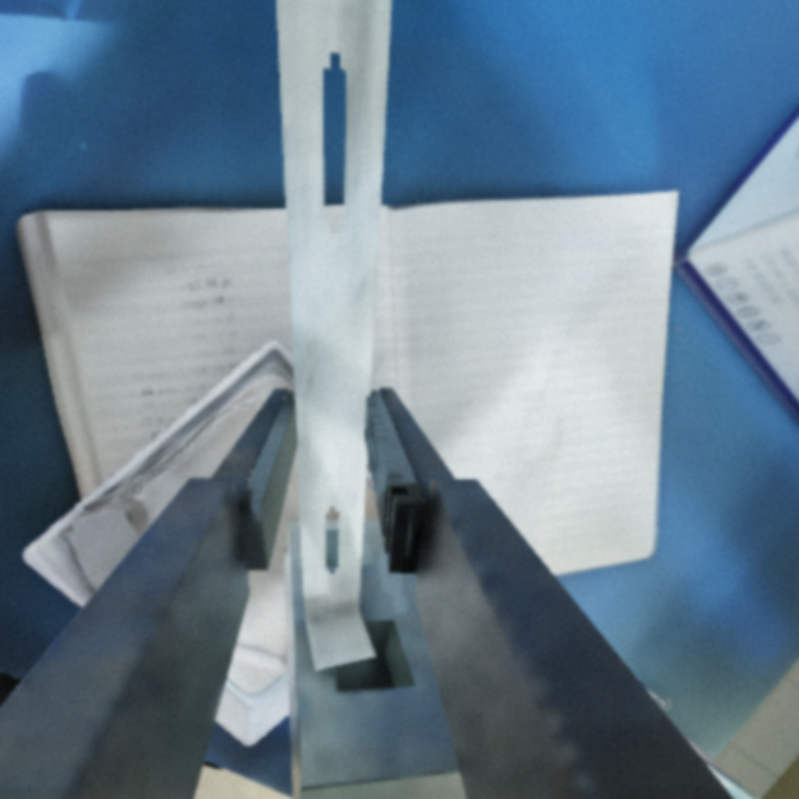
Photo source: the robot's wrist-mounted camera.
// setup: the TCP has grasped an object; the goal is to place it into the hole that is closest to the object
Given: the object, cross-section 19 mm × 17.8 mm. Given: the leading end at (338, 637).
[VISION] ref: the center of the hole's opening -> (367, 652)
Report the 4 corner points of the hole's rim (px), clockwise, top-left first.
(326, 623), (393, 619), (415, 686), (335, 692)
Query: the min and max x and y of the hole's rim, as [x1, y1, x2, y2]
[326, 619, 415, 692]
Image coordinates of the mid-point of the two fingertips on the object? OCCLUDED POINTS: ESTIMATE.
(333, 411)
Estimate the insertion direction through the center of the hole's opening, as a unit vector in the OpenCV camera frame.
[-0.08, 0.89, 0.46]
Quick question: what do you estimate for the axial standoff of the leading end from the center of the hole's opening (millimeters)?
3 mm
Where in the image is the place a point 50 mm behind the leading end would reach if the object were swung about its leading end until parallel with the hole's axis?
(357, 511)
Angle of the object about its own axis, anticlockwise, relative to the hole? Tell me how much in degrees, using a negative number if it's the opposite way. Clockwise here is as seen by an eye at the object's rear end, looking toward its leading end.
6
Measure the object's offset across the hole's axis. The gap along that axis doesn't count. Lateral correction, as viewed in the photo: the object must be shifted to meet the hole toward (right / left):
Right
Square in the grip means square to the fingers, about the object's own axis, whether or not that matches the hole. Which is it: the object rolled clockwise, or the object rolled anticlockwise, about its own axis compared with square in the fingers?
anticlockwise
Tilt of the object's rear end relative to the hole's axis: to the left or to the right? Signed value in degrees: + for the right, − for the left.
-5
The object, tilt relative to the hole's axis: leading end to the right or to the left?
right
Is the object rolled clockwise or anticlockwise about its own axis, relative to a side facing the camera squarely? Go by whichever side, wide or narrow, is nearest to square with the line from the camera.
anticlockwise
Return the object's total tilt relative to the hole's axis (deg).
5 deg
